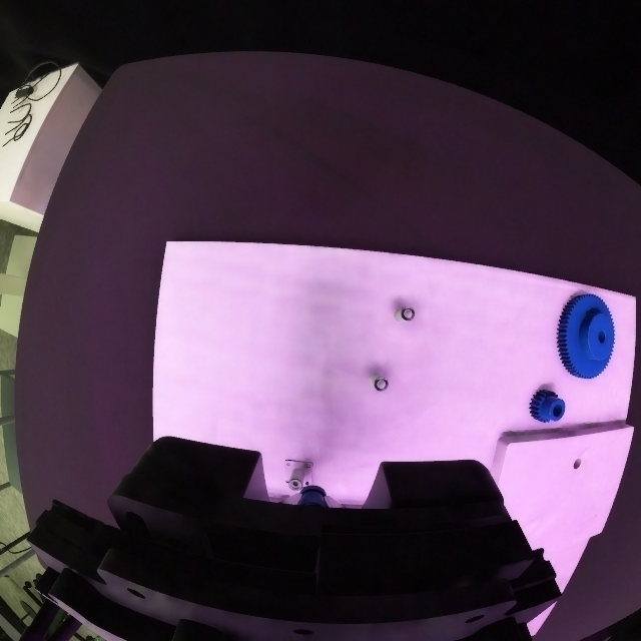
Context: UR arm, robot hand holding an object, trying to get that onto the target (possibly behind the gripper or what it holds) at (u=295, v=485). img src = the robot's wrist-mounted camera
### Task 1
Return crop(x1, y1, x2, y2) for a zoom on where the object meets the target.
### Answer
crop(260, 430, 370, 540)
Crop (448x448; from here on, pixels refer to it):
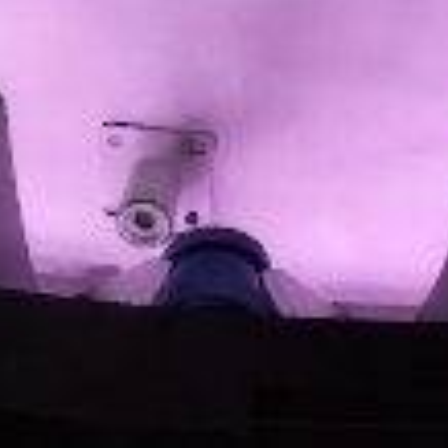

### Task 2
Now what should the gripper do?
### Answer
Tilt the object's back end 8° toward the viewer, pivoting on its leading end. Move the object 10.3 mm to the left and 4.6 mm away from the viewer. Then slide it straight on.

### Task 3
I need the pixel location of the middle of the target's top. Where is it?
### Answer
(144, 225)

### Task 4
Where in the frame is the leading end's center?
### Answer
(215, 266)

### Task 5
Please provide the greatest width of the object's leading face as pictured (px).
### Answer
112 px

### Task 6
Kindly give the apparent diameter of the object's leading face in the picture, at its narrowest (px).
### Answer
83 px

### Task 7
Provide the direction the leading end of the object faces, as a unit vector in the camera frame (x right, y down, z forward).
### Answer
[0.02, -0.10, 1.00]

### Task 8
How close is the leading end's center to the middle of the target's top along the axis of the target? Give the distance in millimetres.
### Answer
16.5 mm

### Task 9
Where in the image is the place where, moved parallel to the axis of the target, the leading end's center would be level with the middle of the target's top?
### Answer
(221, 210)

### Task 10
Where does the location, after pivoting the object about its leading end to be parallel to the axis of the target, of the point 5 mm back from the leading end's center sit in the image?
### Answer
(213, 284)
